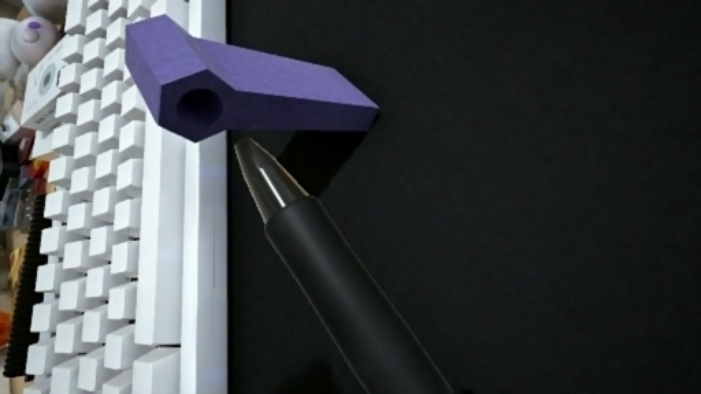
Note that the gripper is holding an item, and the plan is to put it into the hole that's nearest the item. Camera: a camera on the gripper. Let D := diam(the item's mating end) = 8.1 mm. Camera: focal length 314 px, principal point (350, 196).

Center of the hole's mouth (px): (200, 108)
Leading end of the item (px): (243, 143)
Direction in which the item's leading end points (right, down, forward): [-0.59, -0.78, 0.23]
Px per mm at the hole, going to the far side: 3.9
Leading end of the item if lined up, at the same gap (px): (236, 161)
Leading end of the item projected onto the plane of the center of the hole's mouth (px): (205, 91)
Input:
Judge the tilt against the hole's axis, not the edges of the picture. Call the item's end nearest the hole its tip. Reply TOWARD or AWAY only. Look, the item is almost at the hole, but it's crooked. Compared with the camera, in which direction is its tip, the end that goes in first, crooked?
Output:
TOWARD
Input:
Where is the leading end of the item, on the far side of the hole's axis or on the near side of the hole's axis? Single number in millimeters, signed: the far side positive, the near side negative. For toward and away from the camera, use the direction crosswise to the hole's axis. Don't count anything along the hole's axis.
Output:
-3
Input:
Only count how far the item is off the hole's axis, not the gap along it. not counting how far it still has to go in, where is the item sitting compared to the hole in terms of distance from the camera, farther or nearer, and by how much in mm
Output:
nearer, 3 mm
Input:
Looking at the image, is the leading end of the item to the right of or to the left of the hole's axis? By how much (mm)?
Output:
3 mm right
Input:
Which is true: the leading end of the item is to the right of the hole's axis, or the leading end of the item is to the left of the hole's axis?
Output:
Right
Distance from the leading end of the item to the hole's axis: 4 mm
